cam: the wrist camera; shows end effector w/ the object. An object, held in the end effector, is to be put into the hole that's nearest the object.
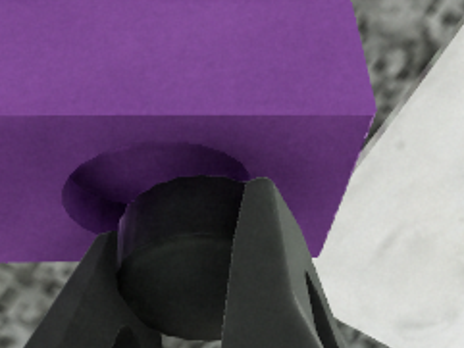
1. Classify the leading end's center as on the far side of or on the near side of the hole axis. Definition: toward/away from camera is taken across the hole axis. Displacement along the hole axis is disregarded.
Near side
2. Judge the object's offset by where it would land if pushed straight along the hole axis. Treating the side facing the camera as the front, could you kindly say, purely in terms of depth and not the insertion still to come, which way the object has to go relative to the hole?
Toward the back
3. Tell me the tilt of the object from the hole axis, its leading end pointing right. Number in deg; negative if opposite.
5.0
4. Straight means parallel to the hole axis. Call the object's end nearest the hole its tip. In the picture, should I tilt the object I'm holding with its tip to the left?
Yes
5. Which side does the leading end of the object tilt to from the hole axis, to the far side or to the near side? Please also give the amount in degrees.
Far side, 12.4°
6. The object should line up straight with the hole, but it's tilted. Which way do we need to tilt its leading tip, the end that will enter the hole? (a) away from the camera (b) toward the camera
b
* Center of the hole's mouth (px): (157, 196)
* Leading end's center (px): (205, 231)
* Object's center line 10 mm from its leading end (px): (204, 279)
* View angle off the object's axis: 46.9°
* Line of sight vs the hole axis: 57.1°
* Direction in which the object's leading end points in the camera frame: [0.04, -0.69, 0.72]
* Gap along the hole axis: 8.2 mm
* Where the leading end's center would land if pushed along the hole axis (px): (201, 187)
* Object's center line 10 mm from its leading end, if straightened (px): (210, 286)
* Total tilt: 13.3°
